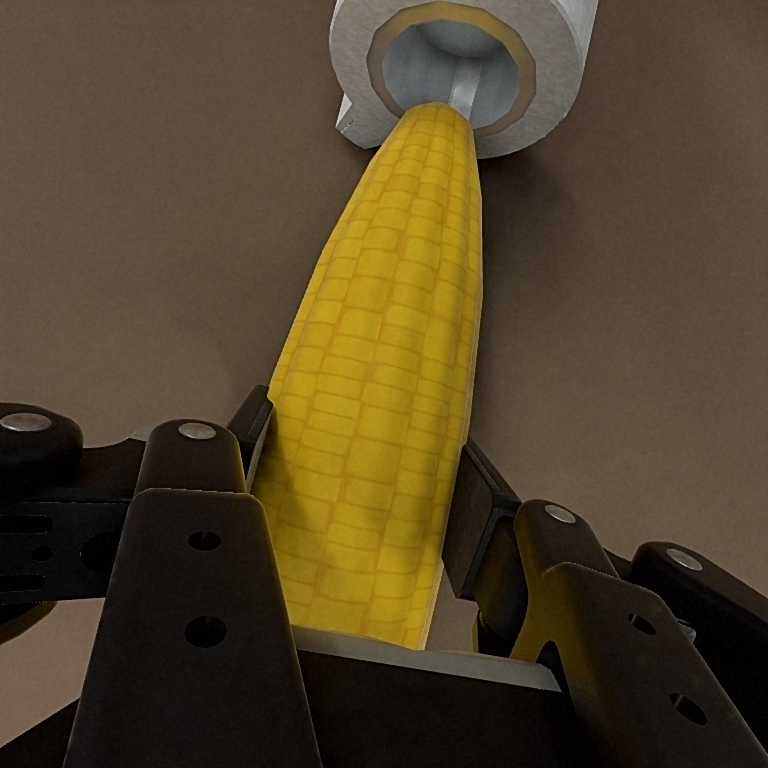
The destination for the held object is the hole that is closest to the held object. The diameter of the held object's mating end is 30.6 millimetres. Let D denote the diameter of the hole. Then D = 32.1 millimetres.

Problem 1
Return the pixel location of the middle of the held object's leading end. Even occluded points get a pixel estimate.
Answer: [439, 118]
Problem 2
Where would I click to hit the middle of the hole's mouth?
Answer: [449, 82]
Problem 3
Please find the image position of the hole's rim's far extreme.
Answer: [438, 128]
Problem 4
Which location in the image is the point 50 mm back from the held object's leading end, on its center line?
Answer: [395, 300]
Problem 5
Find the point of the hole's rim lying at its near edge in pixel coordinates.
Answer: [464, 21]
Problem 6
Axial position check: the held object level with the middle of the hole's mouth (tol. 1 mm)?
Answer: yes
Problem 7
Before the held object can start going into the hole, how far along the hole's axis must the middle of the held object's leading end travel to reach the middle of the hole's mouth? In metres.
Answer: 0.0003 m
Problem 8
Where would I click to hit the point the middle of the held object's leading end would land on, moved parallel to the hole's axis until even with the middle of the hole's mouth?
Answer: [440, 117]
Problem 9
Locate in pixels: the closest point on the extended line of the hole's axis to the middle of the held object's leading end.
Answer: [448, 84]
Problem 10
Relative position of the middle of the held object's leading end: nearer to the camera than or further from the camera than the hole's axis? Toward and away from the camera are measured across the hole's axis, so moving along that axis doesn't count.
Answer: further
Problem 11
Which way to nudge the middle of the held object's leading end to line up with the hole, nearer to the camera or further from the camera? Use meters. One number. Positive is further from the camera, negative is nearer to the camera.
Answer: -0.0119
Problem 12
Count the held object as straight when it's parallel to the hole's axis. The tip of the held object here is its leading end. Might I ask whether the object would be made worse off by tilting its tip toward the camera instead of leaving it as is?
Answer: No
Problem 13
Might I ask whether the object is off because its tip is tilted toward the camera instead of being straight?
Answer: No
